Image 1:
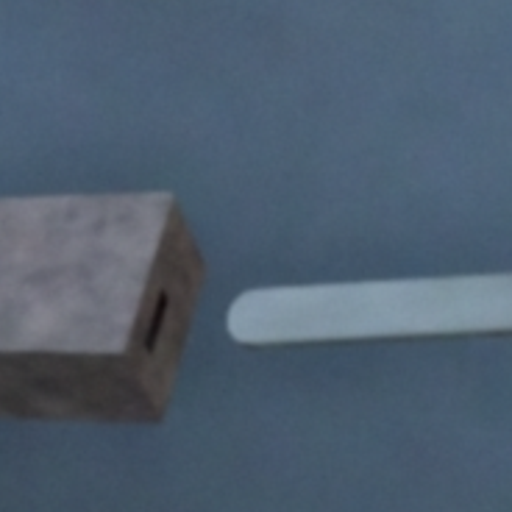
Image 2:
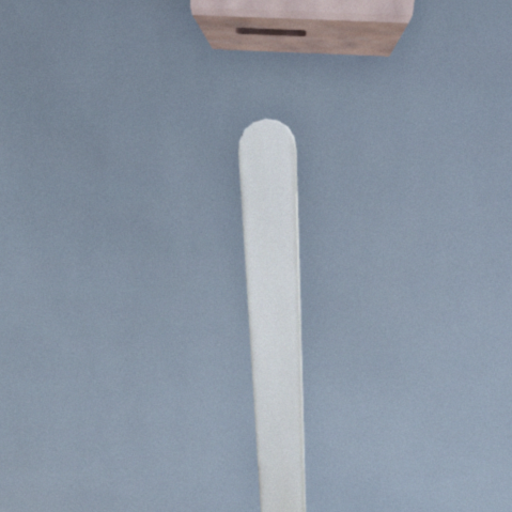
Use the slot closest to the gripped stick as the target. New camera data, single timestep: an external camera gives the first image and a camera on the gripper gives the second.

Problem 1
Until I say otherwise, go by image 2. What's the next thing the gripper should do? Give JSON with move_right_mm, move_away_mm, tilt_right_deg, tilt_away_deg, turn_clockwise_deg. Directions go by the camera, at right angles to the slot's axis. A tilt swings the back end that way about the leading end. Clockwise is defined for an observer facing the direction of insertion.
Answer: {"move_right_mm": 0.1, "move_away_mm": 0.4, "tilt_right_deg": -5, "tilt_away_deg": 0, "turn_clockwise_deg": 9}
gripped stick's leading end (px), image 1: (228, 320)
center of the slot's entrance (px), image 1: (156, 321)
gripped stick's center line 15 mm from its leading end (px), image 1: (374, 312)
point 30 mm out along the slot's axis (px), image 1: (441, 325)
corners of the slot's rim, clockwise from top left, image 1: (162, 286), (168, 300), (151, 357), (144, 344)
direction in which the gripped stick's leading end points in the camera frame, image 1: [-0.97, 0.04, 0.26]
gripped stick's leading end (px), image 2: (265, 119)
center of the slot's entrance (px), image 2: (270, 32)
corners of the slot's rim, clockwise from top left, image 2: (233, 27), (306, 30), (306, 36), (236, 33)
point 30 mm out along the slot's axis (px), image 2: (259, 317)
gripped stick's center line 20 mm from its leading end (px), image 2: (273, 303)
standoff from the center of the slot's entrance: 8.1 mm
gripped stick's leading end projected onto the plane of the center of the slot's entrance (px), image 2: (269, 30)
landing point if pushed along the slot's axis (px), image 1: (155, 320)
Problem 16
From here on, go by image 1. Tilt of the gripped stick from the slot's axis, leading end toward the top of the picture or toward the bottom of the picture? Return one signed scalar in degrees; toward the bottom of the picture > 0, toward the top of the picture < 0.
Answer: 4
